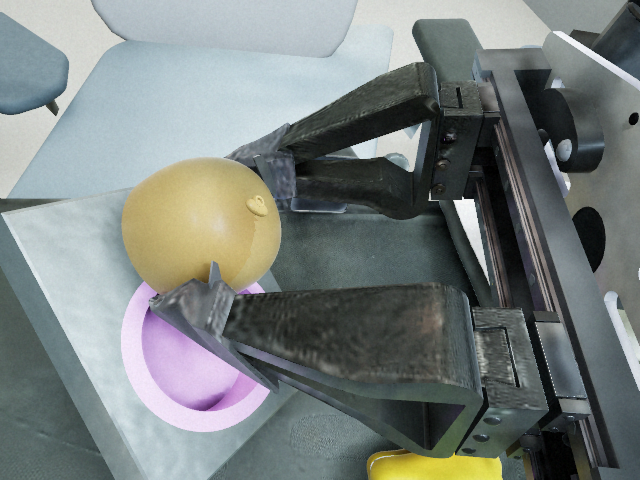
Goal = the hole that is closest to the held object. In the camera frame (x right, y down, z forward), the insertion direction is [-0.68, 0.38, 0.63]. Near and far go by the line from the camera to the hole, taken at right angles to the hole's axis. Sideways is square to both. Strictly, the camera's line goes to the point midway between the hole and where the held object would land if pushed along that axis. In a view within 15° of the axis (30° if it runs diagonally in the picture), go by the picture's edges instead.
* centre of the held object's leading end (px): (188, 237)

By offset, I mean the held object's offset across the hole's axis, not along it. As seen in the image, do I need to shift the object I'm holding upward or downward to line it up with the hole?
downward
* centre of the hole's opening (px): (213, 335)
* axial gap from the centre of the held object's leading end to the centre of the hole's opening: 14.6 mm

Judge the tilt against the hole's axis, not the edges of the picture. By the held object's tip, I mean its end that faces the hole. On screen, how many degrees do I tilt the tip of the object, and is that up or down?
9°, down

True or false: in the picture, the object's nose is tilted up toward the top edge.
True
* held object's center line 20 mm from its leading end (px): (229, 219)
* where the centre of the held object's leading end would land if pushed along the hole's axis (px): (169, 253)

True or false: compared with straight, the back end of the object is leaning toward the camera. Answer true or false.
false
